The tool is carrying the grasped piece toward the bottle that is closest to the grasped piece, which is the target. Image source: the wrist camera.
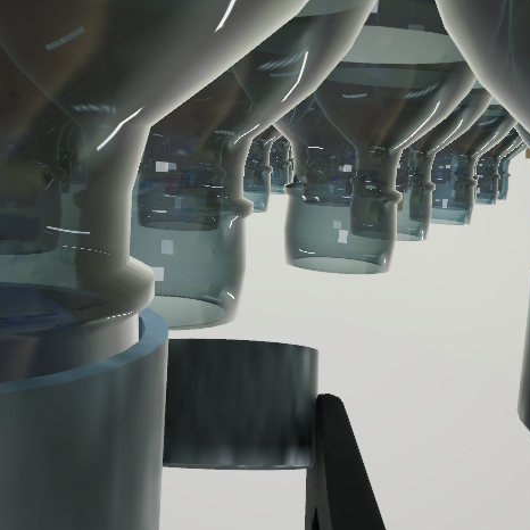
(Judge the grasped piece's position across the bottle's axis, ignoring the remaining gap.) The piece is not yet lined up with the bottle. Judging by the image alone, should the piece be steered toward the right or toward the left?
Toward the left

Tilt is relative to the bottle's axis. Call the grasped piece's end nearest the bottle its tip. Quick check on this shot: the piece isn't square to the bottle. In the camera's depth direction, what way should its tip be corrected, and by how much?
Toward the camera, 21°

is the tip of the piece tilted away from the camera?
yes
